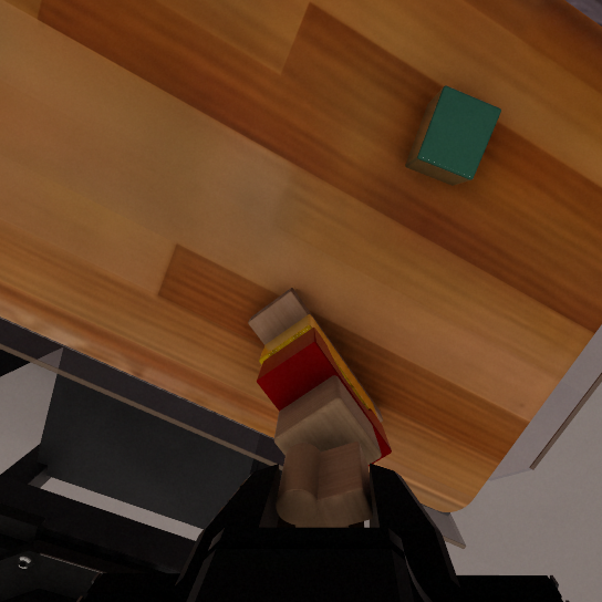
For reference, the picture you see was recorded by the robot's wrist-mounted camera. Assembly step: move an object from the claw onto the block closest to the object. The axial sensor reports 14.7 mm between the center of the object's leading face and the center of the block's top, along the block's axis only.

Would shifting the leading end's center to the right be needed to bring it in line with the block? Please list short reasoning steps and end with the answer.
Leading end at [326, 476], block at [328, 449]
Gap along the axis ≈ 14.7 mm
Pushed straight on, it lands at [324, 455]
Its miss has a component of 3.6 px to the left
Scale that way ≈ 2.75 px/mm
Offset = 3.6 / 2.75 = 1.3 mm
=> yes

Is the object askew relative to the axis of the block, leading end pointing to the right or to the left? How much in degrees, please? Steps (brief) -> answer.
Leading end at [326, 476]
20 mm back along its center line: [324, 515]
If it were straight, that would be at [327, 512]
The difference has a component of 3.7 px to the left
At about 3.42 px/mm, that's 3.7 / 3.42 = 1.1 mm
Its back end leans asin(1.1 / 20) = 3° that way, so its leading end points to the right
=> 3° right

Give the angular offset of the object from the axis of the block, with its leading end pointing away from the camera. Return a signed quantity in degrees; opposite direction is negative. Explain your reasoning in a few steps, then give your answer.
Leading end at [326, 476]
20 mm back along its center line: [324, 515]
If it were straight, that would be at [327, 512]
The difference has a component of 3.6 px further from the camera
At about 2.88 px/mm, that's 3.6 / 2.88 = 1.2 mm
Its back end leans asin(1.2 / 20) = 3° that way, so its leading end points nearer to the camera
=> -3

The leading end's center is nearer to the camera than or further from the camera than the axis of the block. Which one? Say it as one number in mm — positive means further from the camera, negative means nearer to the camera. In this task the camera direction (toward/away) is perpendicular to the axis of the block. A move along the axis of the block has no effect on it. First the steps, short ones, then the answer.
Leading end at [326, 476], block at [328, 449]
Gap along the axis ≈ 14.7 mm
Pushed straight on, it lands at [324, 455]
Its miss has a component of 5.6 px further from the camera
Scale that way ≈ 2.45 px/mm
Offset = 5.6 / 2.45 = 2.3 mm
=> 2.3

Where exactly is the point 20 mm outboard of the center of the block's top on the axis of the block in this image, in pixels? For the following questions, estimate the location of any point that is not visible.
[330, 478]

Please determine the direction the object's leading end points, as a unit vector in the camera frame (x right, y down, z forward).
[0.04, -0.42, 0.91]
